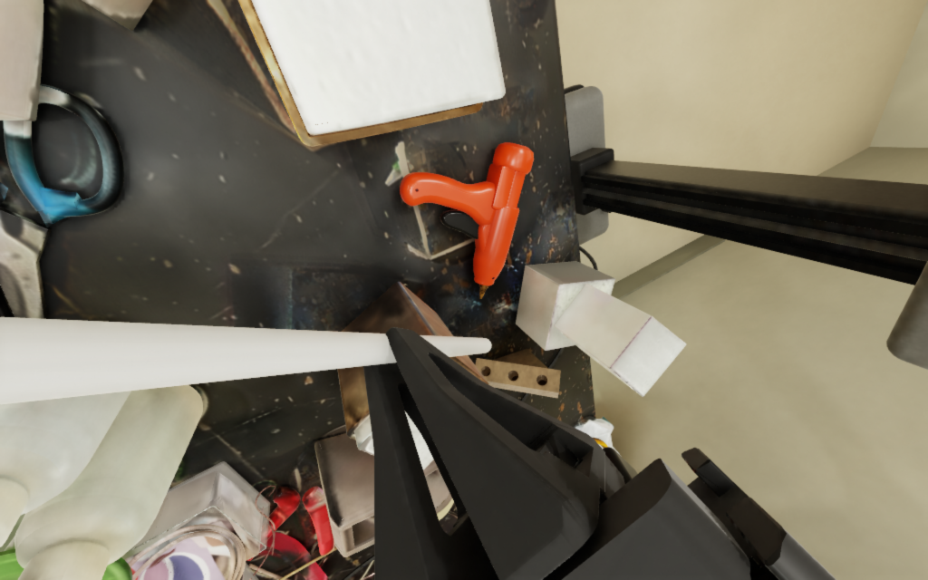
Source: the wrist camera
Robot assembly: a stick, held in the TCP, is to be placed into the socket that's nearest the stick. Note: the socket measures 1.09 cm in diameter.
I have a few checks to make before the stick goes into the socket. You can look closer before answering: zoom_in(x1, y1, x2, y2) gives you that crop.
zoom_in(450, 300, 550, 400)
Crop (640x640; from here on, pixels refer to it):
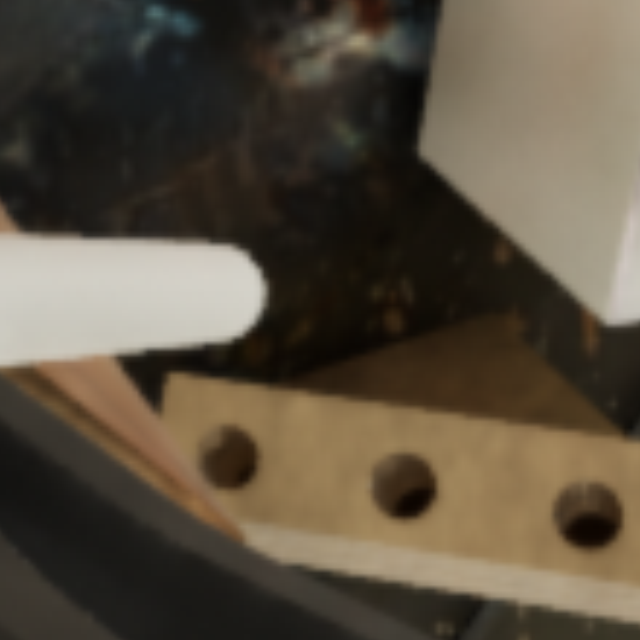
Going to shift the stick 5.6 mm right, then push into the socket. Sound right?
No. Swing the stick's back end 7.0 degrees right and 13.3 degrees up in the image, pivoting on its leading end. Then make that move, and push it straight in.
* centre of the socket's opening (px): (402, 485)
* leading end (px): (219, 292)
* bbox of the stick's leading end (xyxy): [174, 244, 265, 340]
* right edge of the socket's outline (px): (436, 484)
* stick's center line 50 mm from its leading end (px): (53, 297)
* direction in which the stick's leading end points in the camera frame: [0.34, 0.15, 0.93]
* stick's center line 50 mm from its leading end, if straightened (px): (117, 158)
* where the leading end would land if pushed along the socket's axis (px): (368, 487)
